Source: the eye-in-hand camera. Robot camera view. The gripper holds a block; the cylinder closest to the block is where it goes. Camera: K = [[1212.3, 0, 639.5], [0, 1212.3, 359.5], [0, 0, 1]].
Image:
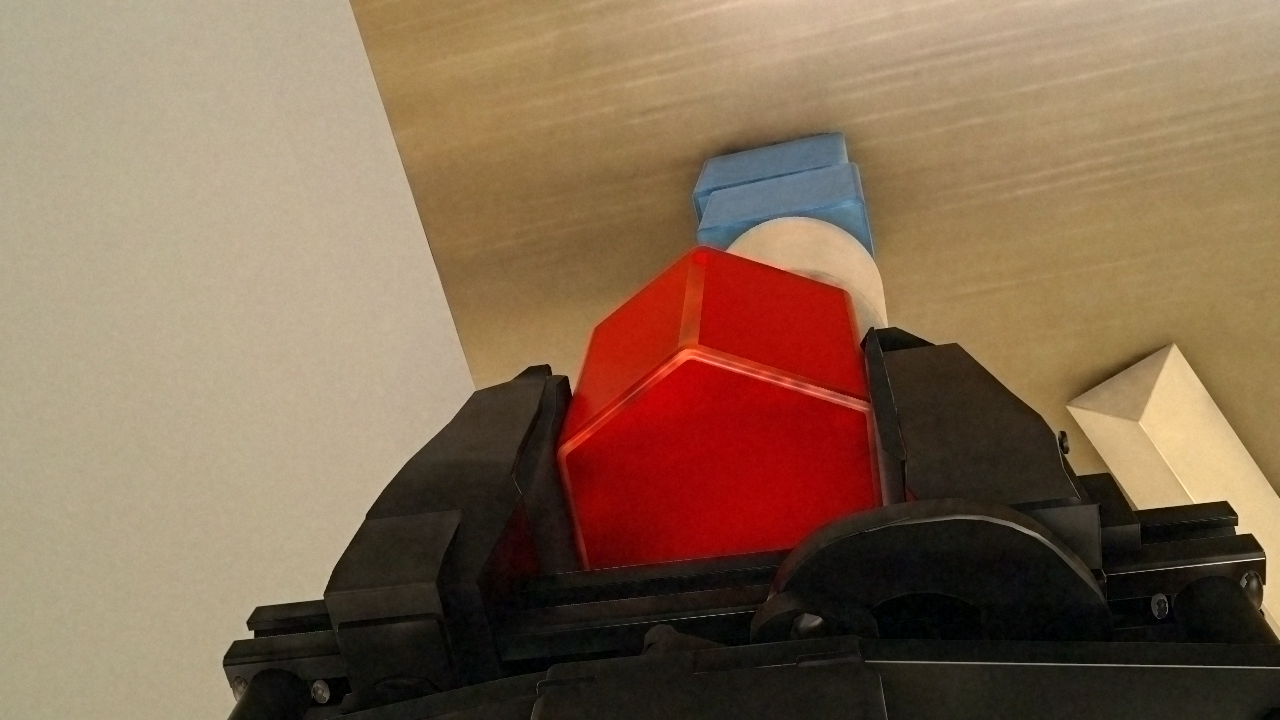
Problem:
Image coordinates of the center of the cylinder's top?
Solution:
(792, 362)
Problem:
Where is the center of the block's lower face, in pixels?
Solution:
(728, 377)
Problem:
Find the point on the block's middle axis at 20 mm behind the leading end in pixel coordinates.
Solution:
(725, 436)
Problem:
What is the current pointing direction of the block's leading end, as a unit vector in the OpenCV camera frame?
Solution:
[0.09, -0.38, 0.92]
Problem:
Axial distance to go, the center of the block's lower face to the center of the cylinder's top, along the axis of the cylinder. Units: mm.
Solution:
3 mm
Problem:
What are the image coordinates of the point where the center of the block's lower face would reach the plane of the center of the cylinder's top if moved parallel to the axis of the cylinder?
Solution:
(730, 368)
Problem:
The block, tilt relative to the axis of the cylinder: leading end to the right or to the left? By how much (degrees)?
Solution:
Left, 3 degrees
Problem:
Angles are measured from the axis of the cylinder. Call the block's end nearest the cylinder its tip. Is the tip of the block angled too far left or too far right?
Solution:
Too far left
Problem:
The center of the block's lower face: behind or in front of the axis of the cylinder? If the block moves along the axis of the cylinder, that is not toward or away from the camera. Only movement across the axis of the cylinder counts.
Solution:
Behind
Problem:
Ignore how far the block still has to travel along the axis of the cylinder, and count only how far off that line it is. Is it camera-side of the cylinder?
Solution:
No.
